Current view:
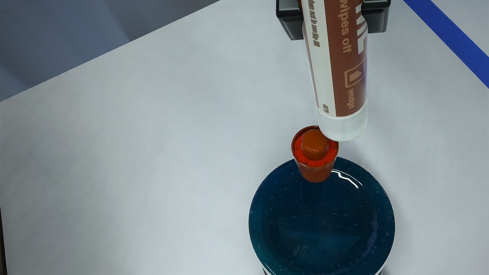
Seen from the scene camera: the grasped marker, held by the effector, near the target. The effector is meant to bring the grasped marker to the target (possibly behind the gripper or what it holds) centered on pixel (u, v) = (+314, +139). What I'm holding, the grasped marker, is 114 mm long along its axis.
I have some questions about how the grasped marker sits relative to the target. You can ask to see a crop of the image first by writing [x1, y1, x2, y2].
[260, 60, 420, 220]
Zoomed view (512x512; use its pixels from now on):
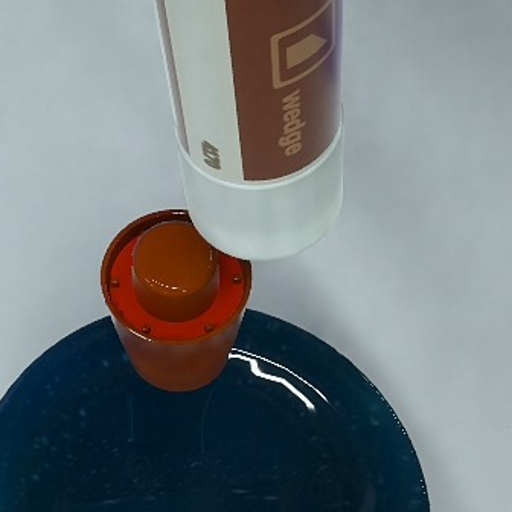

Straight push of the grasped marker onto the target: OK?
Not yet. Swing the grasped marker's top 5 degrees right and 2 degrees to the near side, pivoting on its leading end. Shift the grasped marker 10.4 mm left and 6.4 mm to the near side. Then push it straight on.

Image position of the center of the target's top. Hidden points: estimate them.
(174, 254)

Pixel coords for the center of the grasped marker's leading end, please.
(263, 196)

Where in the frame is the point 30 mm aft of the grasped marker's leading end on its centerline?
(250, 39)

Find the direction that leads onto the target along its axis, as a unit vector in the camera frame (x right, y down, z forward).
[0.18, 0.45, 0.87]

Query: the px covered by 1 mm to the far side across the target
7.4

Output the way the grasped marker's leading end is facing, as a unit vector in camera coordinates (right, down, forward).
[0.25, 0.49, 0.84]

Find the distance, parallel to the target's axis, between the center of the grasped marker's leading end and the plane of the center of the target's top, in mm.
3.4 mm

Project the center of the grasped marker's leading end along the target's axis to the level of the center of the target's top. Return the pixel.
(262, 209)
